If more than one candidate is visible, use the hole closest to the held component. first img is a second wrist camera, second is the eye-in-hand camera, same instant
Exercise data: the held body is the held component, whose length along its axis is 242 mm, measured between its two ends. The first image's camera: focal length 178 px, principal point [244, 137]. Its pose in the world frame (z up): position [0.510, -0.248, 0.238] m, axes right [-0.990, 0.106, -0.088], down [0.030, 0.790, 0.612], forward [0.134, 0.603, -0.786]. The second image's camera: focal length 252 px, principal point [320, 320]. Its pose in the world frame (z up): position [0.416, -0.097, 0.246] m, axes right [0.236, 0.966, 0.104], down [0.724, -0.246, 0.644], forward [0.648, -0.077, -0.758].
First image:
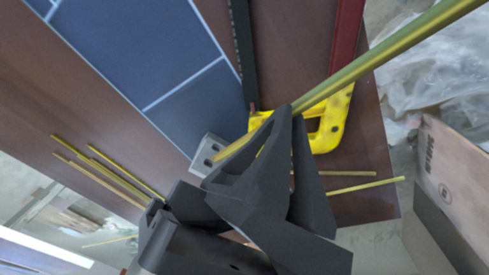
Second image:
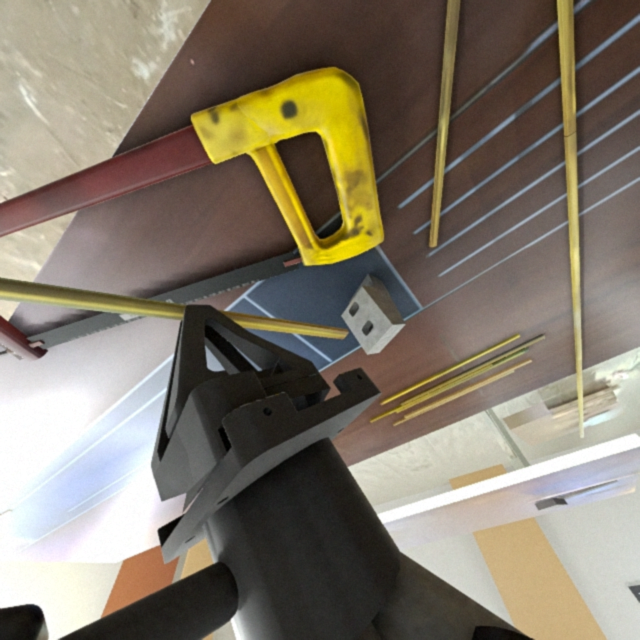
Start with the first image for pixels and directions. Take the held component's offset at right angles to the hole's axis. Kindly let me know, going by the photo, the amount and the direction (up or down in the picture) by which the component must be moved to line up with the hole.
Up, 4.2 mm
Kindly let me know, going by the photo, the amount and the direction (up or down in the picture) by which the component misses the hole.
Down, 4.2 mm
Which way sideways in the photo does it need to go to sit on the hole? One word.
right
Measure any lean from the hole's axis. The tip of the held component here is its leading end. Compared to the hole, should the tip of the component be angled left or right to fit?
Right.
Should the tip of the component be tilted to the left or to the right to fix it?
The tip should be tilted to the right.
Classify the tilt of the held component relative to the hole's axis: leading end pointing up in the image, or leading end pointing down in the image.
Down
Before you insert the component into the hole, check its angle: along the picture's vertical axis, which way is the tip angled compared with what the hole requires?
Down
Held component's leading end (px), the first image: [214, 160]
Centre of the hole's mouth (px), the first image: [209, 163]
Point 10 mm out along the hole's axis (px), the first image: [211, 161]
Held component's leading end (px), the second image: [344, 334]
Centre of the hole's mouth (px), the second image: [367, 328]
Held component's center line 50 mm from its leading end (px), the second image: [298, 328]
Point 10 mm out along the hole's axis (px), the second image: [360, 328]
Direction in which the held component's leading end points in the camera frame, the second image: [0.79, 0.13, 0.61]
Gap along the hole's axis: 33.2 mm
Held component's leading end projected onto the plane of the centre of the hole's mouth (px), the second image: [369, 332]
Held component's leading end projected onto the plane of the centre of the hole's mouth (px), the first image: [207, 165]
